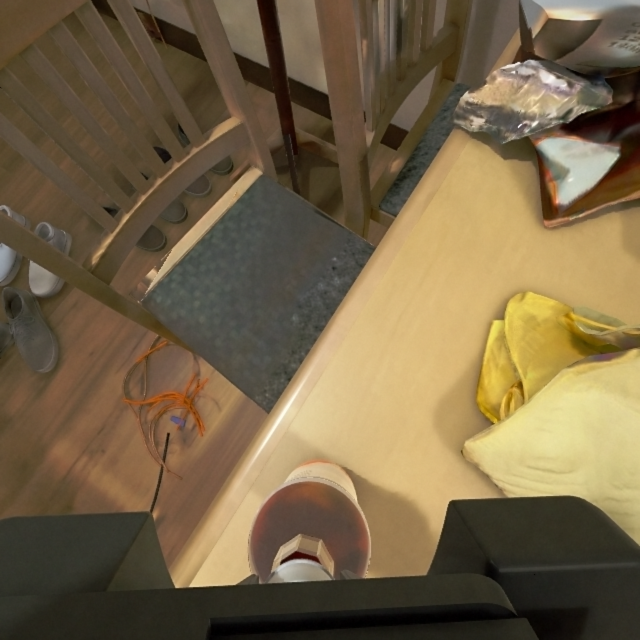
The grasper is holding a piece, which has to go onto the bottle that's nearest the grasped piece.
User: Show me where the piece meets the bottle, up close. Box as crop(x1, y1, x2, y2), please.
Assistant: crop(240, 500, 380, 640)
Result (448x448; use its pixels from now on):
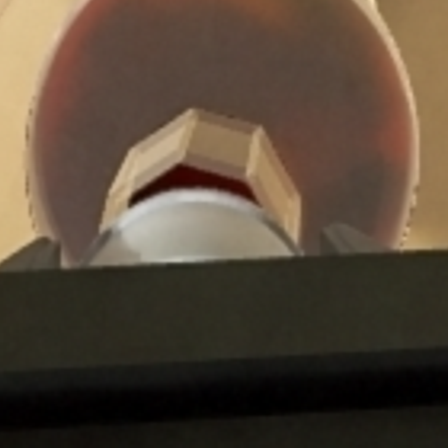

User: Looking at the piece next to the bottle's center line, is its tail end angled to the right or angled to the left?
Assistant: Right

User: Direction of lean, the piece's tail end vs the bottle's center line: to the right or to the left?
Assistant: Right

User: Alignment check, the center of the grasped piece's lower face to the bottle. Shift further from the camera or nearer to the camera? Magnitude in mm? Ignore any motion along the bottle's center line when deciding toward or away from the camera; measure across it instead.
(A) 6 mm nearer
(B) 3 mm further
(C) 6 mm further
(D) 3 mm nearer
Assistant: A

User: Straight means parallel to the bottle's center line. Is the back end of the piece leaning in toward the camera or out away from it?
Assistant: toward
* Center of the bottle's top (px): (191, 267)
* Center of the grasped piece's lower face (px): (191, 343)
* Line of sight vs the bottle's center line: 19 degrees
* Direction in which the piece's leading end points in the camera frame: [-0.05, 0.32, 0.95]
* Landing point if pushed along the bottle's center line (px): (194, 330)
